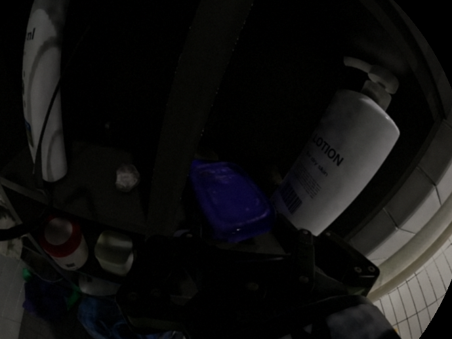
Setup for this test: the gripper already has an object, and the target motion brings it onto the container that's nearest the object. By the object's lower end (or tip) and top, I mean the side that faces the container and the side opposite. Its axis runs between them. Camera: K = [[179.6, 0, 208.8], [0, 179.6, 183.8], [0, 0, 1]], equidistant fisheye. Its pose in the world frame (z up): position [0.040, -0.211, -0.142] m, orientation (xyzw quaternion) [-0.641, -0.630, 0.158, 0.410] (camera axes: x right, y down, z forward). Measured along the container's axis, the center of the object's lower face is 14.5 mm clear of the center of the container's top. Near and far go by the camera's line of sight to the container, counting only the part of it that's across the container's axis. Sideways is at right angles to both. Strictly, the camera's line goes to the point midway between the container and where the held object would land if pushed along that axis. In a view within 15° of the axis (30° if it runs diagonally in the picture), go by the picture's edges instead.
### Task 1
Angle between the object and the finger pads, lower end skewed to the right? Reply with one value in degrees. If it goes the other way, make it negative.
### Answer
0
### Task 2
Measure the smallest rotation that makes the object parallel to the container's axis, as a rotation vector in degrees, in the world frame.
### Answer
[-16, 6, 0]
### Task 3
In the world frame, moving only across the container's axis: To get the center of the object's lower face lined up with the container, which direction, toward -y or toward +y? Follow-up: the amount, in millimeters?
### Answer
10 mm +y
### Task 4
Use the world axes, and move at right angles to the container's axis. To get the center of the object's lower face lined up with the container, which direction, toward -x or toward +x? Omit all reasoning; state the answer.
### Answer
-x
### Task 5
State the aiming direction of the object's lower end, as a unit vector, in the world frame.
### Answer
[0.10, 0.27, -0.96]
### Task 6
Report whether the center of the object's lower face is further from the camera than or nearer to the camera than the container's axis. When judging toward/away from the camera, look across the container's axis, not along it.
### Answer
Nearer
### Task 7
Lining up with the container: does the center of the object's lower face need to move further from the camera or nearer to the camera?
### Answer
Further
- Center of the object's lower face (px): (226, 196)
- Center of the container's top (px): (224, 186)
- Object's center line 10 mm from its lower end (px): (227, 188)
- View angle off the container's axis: 53°
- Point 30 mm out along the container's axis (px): (233, 167)
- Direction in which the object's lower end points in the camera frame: [-0.03, 0.79, 0.61]
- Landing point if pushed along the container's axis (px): (221, 205)
